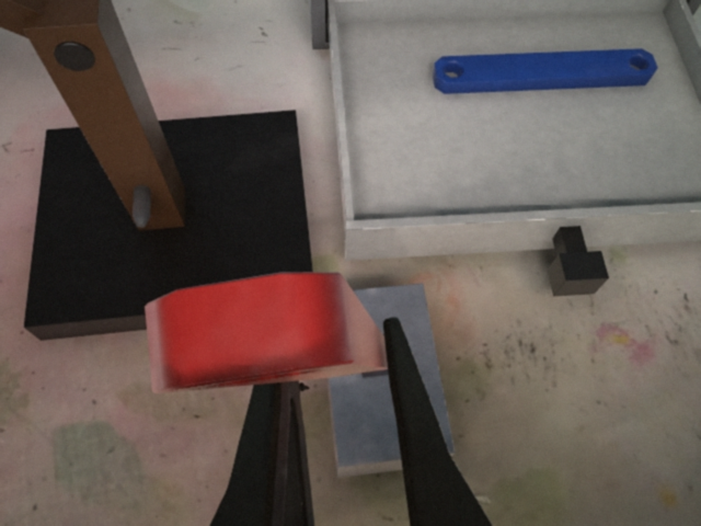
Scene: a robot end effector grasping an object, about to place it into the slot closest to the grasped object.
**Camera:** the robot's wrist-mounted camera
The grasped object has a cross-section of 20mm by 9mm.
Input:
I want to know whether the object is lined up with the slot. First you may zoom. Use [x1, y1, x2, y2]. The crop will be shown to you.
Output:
[180, 130, 510, 460]
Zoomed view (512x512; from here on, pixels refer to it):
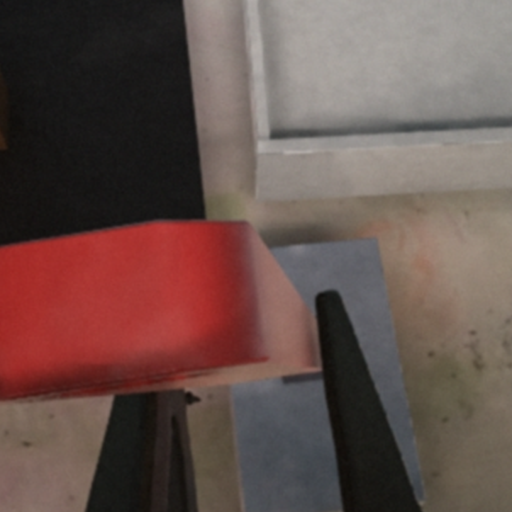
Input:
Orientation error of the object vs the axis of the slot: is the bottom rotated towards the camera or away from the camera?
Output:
Away
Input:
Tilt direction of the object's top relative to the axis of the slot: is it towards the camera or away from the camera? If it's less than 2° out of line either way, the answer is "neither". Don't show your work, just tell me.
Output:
Towards
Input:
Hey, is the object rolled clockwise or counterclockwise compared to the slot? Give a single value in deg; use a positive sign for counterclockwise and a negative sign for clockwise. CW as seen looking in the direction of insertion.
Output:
1
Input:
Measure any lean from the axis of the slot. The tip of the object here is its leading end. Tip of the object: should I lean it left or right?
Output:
Left.
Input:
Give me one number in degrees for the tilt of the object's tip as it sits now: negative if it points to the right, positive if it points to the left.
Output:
-3°
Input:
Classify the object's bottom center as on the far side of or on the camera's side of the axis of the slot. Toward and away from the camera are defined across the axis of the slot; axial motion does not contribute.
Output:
Camera's side
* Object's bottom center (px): (280, 355)
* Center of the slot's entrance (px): (318, 362)
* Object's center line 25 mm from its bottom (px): (271, 353)
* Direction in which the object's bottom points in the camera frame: [0.09, 0.17, 0.98]
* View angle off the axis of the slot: 18°
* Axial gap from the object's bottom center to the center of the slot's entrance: 46.8 mm
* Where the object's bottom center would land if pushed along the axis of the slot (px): (273, 409)
